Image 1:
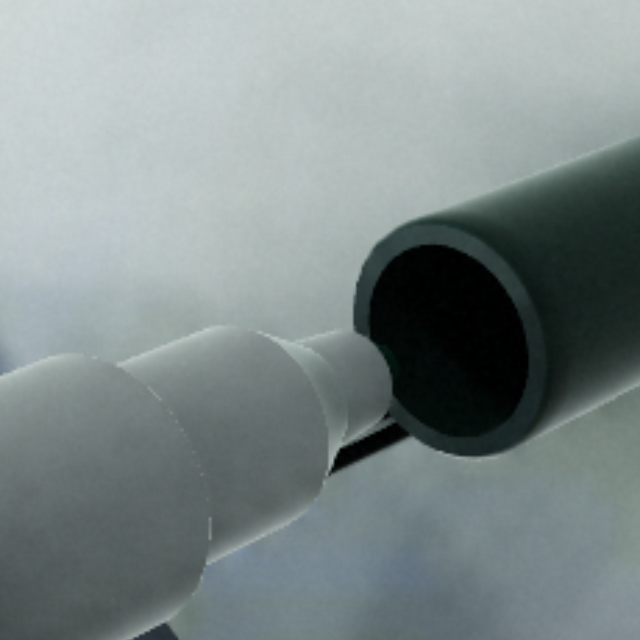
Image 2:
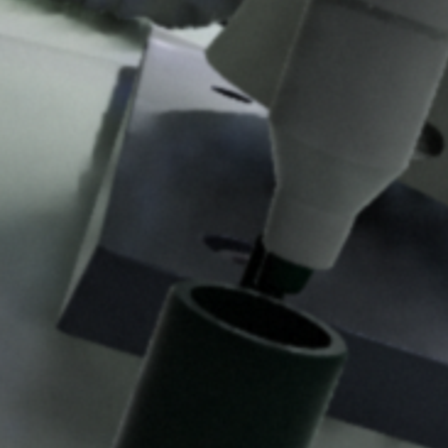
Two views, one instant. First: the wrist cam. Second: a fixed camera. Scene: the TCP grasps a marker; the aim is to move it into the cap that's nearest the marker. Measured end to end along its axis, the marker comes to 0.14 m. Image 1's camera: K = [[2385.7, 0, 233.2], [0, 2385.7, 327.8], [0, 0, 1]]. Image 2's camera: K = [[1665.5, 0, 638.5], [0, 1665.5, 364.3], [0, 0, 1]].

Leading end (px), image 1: [386, 363]
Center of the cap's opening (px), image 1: [447, 341]
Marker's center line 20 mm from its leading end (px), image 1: [204, 444]
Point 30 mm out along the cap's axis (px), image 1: [142, 478]
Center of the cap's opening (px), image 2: [261, 317]
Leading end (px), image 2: [283, 291]
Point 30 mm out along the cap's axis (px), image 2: [375, 19]
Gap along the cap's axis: 2 mm
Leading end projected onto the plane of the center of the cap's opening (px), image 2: [275, 312]
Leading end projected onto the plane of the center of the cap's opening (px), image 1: [406, 354]
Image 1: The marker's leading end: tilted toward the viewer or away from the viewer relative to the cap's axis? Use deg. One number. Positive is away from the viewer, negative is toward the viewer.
4.7
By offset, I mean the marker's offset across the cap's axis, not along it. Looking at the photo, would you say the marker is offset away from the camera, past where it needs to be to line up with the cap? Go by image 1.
Yes
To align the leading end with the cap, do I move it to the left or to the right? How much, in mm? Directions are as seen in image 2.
1 mm left
